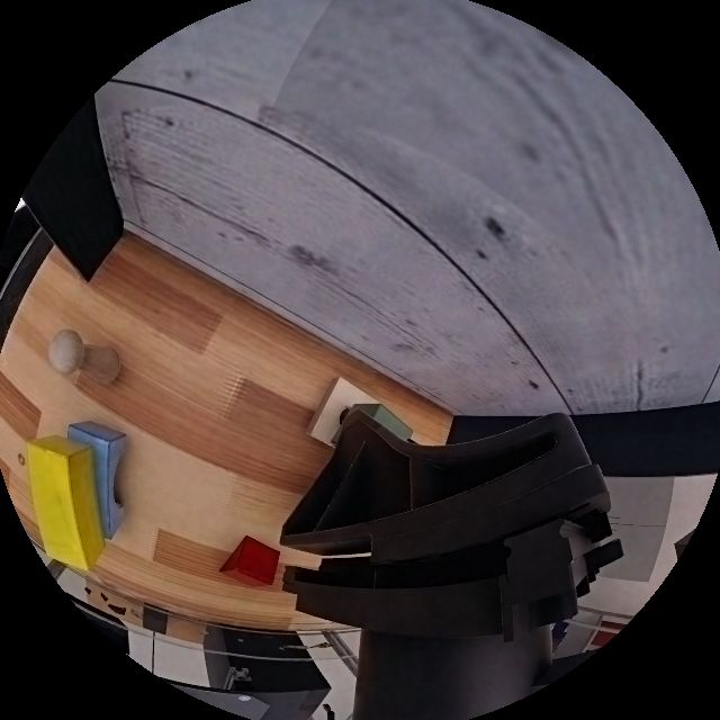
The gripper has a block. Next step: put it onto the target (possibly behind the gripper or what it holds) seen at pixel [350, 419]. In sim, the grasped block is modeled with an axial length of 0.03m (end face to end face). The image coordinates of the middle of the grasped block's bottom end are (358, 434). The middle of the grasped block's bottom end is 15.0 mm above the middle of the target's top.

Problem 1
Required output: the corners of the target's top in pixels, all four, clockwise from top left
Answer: (340, 376), (385, 405), (361, 459), (310, 435)
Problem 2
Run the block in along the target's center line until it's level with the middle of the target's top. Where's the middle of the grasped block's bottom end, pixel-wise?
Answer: (347, 432)
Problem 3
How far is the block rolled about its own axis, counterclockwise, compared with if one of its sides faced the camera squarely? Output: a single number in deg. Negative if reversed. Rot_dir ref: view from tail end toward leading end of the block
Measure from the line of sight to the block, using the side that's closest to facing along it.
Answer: -22
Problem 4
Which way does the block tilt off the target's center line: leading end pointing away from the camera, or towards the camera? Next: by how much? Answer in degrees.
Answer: 0 deg
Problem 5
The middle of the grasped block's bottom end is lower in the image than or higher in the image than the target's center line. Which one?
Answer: lower
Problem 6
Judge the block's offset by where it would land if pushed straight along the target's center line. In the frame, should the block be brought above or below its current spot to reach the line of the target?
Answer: Above
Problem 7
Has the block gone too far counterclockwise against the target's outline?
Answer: No
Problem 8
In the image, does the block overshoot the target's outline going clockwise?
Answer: Yes.
